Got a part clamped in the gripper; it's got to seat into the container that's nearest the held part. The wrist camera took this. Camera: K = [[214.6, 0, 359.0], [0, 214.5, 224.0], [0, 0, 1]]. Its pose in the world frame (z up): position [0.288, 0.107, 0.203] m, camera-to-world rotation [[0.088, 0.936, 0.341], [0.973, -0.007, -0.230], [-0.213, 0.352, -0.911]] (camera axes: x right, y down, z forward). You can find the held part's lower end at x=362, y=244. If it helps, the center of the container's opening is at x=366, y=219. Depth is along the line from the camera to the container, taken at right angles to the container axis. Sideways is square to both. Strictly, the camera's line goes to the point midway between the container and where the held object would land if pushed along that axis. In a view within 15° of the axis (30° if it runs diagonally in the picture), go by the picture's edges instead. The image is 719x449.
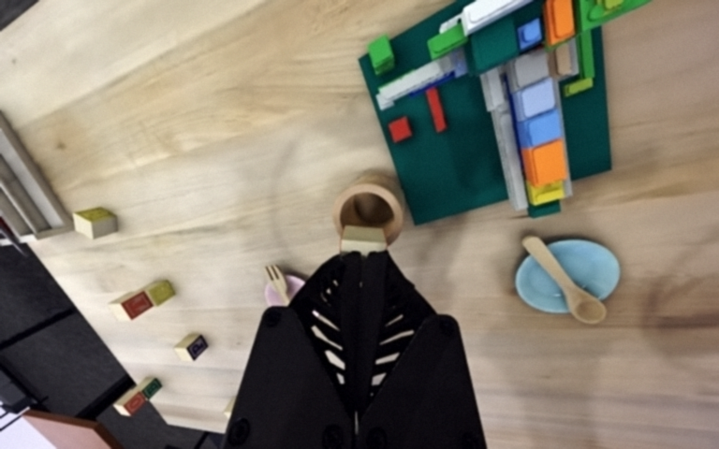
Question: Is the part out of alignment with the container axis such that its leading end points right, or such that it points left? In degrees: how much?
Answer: 9 degrees left
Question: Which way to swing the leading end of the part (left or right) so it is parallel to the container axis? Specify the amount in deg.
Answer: 9 degrees right
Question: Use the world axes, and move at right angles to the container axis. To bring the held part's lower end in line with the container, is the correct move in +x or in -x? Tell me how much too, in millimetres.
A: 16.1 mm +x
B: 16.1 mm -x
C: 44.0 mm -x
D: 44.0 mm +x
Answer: B
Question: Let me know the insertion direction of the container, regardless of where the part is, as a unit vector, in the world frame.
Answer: [0.00, 0.00, -1.00]
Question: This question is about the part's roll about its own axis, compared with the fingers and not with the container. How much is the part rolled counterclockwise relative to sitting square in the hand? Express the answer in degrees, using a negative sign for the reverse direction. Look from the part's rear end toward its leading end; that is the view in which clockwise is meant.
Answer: -2
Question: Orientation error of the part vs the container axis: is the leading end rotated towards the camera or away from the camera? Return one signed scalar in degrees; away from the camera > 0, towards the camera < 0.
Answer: 7
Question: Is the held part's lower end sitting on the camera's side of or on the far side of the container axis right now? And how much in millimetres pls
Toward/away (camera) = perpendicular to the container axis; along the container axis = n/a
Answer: 15.0 mm to the far side
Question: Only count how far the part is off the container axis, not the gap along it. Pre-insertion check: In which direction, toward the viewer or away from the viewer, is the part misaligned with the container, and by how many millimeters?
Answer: Away from the viewer, 15.0 mm
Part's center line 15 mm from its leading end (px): x=362, y=252
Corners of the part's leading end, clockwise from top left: x=344, y=225, x=383, y=228, x=379, y=262, x=342, y=259
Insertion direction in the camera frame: [0.21, -0.35, 0.91]
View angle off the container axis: 22 degrees
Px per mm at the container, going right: 1.2
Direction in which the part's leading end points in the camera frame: [0.02, -0.31, 0.95]
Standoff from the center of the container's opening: 12.2 mm
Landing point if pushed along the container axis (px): x=365, y=237
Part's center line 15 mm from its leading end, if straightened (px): x=358, y=253
